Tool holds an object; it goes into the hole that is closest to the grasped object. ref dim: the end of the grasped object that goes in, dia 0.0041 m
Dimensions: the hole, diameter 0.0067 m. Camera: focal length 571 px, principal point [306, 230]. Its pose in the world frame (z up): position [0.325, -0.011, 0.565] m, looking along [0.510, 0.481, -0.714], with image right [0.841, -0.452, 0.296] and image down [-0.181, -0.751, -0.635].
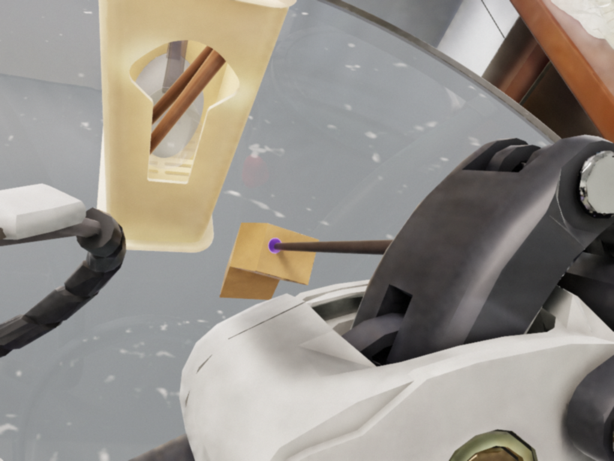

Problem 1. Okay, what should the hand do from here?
Tilt the object's back end 2.7° toward the bottom of the picture and 3.6° toward the viewer, pivoting on its leading end. Then guide it straight in.
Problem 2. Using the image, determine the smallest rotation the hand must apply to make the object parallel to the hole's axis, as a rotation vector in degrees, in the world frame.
[2, -3, -3]
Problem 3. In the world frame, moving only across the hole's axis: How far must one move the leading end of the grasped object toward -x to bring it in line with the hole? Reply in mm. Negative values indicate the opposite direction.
0
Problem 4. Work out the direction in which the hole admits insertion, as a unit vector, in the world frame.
[0.00, 0.66, -0.75]
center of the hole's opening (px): [275, 245]
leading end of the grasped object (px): [276, 246]
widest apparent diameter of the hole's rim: 14 px
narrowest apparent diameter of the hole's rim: 12 px
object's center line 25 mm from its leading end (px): [306, 246]
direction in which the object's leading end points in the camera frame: [-0.58, 0.02, 0.82]
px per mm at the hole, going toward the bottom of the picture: 2.1
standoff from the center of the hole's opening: 0 mm
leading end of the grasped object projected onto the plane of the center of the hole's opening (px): [276, 246]
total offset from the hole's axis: 1 mm
